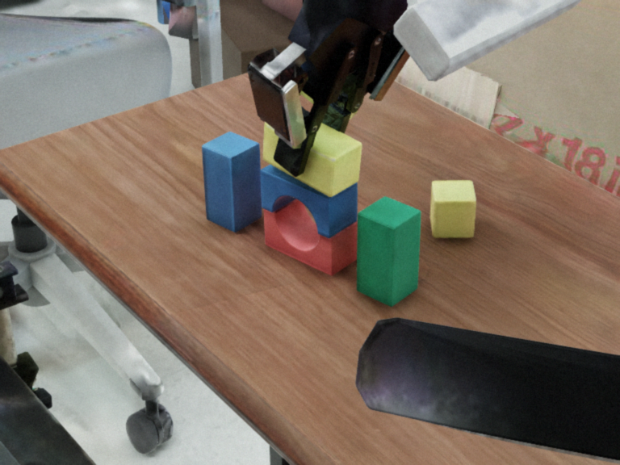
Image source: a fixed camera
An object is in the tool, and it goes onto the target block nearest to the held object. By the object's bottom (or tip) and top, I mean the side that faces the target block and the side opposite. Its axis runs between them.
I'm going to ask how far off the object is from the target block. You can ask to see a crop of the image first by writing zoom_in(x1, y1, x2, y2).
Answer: zoom_in(230, 100, 430, 300)
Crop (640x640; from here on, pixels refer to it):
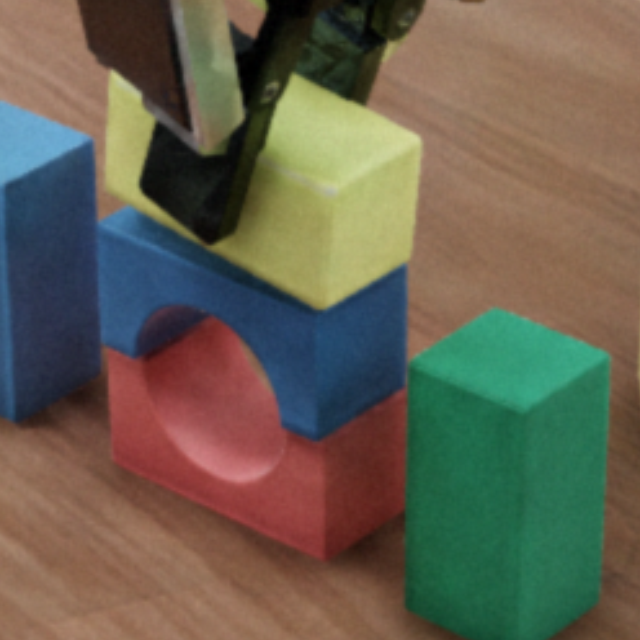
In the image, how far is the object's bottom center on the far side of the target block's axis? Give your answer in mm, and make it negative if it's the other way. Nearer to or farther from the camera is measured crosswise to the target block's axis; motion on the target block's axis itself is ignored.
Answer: -1
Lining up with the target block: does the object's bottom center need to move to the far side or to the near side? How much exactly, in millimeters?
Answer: Far side, 1 mm
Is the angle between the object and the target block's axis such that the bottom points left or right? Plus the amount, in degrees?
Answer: Left, 4.2°
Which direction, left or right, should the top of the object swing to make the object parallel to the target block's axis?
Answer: Left
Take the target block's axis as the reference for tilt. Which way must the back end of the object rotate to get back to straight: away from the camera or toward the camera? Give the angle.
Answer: Away from the camera, 3.9°
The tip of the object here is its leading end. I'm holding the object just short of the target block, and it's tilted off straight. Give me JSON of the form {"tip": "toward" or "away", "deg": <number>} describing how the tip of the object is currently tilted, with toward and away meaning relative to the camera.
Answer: {"tip": "away", "deg": 3.9}
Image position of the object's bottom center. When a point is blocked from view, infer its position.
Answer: (256, 226)
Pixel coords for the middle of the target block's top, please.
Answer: (250, 241)
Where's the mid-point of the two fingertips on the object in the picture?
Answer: (241, 185)
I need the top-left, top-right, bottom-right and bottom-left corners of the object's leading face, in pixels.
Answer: (100, 192), (195, 142), (414, 260), (321, 315)
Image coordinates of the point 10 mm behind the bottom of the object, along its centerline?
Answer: (259, 184)
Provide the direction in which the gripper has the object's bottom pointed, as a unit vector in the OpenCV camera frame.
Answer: [-0.06, 0.81, 0.59]
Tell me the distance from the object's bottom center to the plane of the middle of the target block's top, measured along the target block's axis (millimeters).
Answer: 4 mm
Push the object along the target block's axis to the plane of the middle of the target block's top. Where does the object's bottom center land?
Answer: (256, 244)
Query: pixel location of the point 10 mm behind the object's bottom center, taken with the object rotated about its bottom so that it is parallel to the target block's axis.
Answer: (255, 183)
